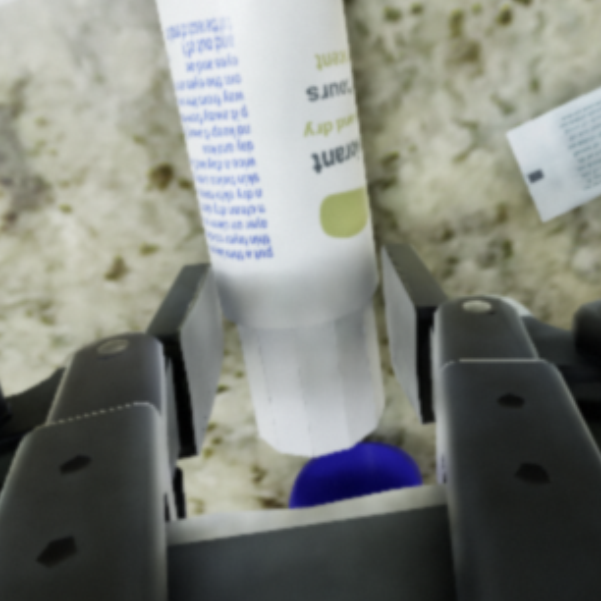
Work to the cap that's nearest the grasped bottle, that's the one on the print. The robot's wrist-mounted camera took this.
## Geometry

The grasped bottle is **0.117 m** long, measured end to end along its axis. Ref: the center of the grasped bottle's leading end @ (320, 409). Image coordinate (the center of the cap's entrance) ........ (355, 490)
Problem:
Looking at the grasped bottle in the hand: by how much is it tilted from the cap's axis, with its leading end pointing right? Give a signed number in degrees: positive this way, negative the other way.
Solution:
-1
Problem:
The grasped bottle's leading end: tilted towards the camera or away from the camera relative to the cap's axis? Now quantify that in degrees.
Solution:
1 degree towards
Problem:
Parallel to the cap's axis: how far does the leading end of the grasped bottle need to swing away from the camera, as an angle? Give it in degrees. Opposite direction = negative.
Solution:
1
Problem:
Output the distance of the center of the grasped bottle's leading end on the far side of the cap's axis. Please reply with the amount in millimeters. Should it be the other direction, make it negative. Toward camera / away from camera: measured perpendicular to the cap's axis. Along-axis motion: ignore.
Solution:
-0.6
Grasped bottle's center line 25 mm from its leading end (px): (306, 321)
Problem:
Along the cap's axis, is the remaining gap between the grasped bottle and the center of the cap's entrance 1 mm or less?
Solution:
No
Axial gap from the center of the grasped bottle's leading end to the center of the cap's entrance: 28.5 mm
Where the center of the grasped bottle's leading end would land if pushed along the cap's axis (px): (337, 496)
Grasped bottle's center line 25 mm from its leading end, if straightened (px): (304, 323)
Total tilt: 2 degrees
